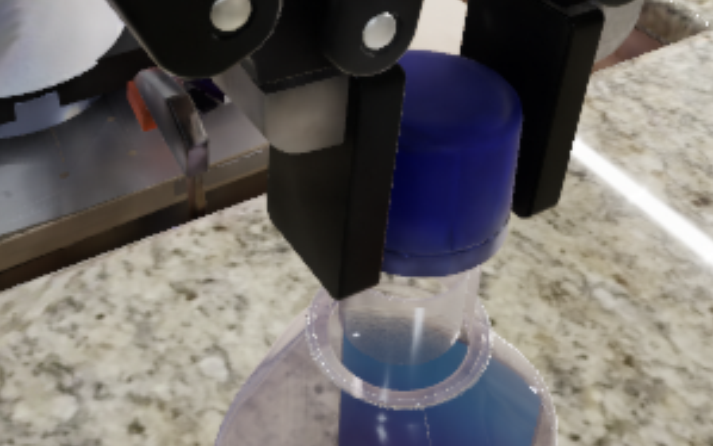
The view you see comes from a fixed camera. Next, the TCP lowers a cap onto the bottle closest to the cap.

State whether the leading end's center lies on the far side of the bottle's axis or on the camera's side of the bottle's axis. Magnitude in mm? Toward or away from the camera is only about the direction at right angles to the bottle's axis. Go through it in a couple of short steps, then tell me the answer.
Leading end at (411, 214), bottle at (405, 247)
Gap along the axis ≈ 7.3 mm
Pushed straight on, it lands at (408, 247)
Its miss has a component of 1.2 px away from the camera
Scale that way ≈ 4.36 px/mm
Offset = 1.2 / 4.36 = 0.3 mm
Answer: 0.3 mm to the far side
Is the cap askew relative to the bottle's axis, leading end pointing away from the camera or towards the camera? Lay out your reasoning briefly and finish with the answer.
If it were straight, the cap would be seen about 47° from end-on
It's seen about 53° from end-on
Its upper end leans 53 - 47 = 6° away from the camera, so its leading end points towards the camera
Answer: Towards
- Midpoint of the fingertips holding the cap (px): (407, 214)
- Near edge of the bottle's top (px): (400, 308)
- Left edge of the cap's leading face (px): (317, 204)
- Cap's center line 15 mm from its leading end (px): (418, 134)
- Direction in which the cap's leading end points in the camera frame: [-0.03, 0.89, 0.45]
